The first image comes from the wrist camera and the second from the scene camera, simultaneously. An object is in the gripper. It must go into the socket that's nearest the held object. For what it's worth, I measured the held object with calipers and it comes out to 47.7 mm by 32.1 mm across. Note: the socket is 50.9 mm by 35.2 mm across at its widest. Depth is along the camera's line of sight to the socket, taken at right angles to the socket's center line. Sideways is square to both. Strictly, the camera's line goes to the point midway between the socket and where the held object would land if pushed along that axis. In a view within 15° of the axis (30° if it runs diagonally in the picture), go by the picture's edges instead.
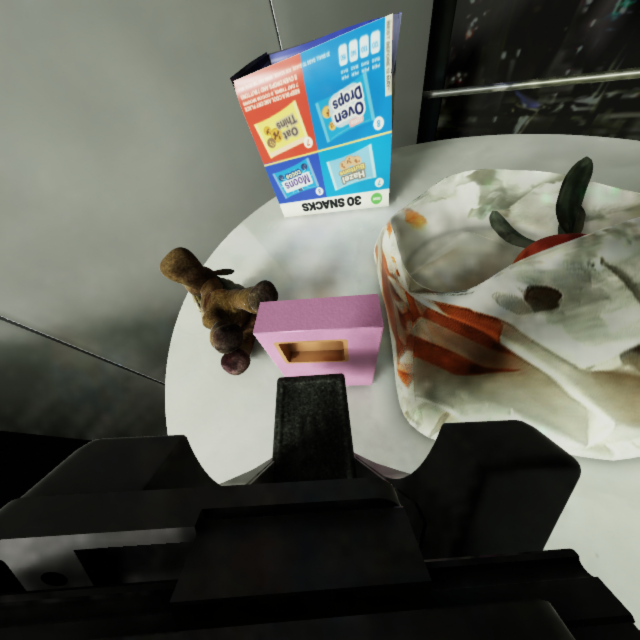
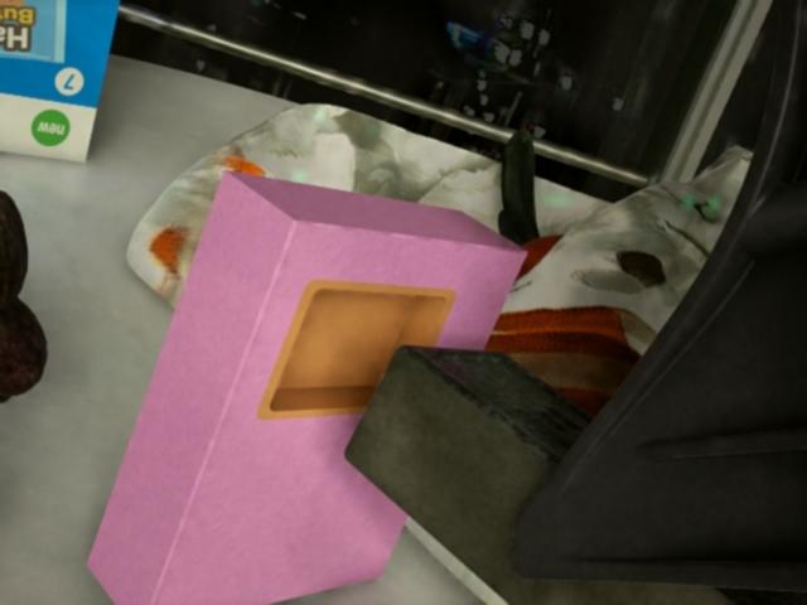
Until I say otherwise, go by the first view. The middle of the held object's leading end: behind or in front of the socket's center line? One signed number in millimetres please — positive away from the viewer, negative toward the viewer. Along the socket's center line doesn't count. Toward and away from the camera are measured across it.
-0.2

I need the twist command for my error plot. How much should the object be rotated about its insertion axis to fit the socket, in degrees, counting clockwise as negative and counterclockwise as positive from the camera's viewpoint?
5°

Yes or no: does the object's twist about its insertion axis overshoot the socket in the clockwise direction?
Yes

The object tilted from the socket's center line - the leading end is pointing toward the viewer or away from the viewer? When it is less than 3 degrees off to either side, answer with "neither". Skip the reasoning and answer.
neither

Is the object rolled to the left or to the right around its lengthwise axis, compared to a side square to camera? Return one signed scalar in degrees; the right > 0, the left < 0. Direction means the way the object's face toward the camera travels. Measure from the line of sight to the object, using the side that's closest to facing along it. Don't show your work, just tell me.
-4

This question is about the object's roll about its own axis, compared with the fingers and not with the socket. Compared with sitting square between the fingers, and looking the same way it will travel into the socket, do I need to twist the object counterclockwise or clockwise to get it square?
clockwise

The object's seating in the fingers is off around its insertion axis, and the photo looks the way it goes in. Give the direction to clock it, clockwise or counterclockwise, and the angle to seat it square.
clockwise, 4°

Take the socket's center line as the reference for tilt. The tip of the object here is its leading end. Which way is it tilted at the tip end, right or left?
left

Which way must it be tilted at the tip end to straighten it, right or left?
right

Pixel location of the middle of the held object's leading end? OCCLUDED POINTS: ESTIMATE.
(312,381)

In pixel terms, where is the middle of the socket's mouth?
(313,352)

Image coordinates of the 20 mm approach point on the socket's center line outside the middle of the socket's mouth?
(312,375)

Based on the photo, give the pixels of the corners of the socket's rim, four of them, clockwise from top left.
(277,343), (343,340), (344,360), (288,362)

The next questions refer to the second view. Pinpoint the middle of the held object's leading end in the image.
(424,399)

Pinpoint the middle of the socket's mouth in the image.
(362,351)

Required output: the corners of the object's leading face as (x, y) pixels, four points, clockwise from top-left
(396,340), (500,349), (447,448), (337,455)

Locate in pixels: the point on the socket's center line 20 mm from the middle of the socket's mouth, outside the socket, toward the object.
(411,390)

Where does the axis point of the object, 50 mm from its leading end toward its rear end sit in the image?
(578,521)

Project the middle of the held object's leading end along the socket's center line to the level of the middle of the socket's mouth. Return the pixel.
(363,350)

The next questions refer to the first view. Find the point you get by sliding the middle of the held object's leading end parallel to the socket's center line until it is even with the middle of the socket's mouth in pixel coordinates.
(313,352)
